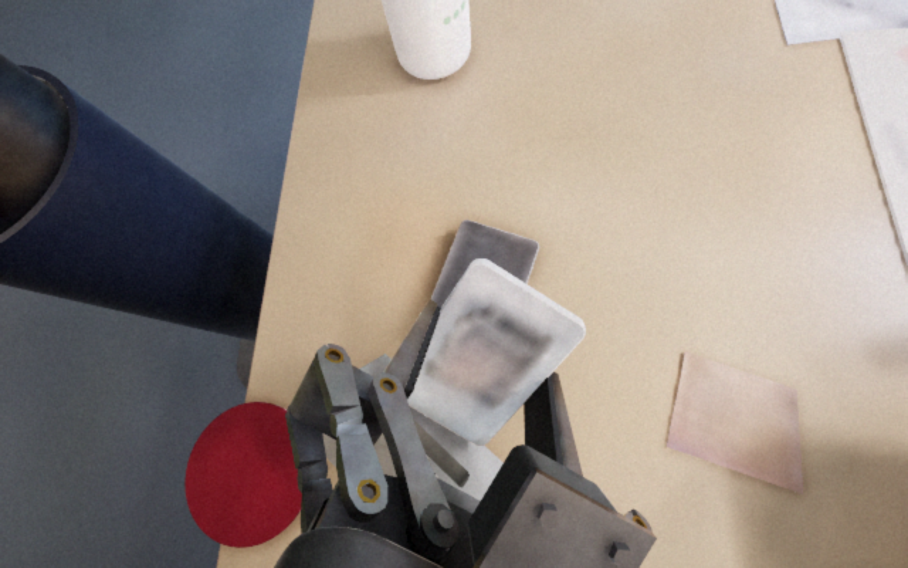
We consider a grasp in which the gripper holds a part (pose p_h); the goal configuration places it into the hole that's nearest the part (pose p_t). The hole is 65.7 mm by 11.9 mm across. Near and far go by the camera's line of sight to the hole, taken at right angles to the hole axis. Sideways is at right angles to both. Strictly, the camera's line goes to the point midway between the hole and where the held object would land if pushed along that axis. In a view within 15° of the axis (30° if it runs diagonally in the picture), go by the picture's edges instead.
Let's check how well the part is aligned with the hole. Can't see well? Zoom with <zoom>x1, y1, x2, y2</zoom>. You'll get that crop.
<zoom>260, 198, 630, 568</zoom>
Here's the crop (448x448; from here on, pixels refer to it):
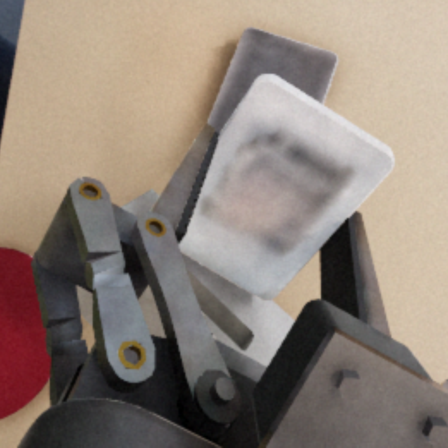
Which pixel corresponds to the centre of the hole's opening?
[194, 290]
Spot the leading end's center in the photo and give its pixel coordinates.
[213, 265]
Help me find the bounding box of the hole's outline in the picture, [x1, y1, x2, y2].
[135, 234, 256, 352]
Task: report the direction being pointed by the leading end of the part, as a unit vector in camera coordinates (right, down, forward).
[-0.51, 0.76, 0.41]
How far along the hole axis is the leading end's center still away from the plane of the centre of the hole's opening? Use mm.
9 mm
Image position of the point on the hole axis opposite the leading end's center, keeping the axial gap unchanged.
[204, 277]
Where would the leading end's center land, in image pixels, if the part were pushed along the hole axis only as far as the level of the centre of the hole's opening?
[203, 277]
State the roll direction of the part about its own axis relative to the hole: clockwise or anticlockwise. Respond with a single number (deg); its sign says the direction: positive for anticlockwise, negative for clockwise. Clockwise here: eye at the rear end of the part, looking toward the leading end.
19
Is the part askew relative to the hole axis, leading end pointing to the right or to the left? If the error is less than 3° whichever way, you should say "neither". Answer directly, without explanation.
neither
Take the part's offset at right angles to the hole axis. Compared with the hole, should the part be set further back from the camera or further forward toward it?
Further forward
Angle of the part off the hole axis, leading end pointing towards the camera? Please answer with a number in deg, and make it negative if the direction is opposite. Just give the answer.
1
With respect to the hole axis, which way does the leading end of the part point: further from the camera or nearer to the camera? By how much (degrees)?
Nearer, 1°
